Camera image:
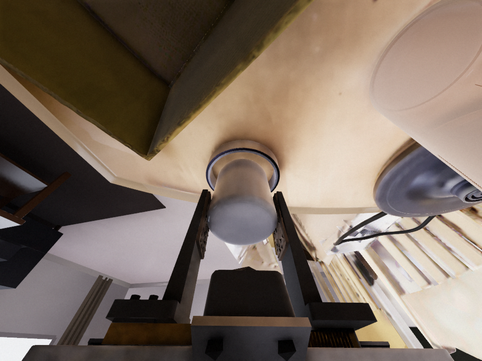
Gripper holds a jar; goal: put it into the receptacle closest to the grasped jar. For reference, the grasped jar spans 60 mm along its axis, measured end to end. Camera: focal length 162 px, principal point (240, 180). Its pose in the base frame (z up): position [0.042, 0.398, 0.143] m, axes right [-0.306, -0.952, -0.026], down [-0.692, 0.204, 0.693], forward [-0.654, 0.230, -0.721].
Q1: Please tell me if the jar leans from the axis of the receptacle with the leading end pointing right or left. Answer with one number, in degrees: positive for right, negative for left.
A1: -1
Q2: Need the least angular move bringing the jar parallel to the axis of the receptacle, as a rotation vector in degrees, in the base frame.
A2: [-4, -10, 0]
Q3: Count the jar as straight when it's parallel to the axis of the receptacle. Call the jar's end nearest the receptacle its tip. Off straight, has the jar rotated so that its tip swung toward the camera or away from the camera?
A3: Away from the camera
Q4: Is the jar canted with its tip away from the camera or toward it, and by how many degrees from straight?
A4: Tip away from the camera, 11°
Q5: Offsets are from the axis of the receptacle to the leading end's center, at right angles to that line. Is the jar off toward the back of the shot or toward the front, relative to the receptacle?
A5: Toward the front
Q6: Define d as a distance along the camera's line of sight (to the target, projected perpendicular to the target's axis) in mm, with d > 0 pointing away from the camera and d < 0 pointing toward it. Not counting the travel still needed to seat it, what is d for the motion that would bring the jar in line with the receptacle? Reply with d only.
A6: 6.0
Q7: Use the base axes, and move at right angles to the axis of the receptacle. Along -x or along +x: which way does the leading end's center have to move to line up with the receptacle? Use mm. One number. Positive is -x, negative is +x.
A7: 5.9
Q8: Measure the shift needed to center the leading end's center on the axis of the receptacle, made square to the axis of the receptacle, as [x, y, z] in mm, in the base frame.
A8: [-5.9, 1.5, 0.0]
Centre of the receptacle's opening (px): (242, 179)
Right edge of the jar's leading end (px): (266, 180)
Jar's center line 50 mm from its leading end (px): (242, 215)
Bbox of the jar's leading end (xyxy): [217, 158, 266, 198]
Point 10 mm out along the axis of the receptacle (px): (242, 186)
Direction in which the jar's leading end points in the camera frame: [0.01, -0.55, 0.84]
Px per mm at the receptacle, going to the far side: 0.7
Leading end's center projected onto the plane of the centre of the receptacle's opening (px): (242, 175)
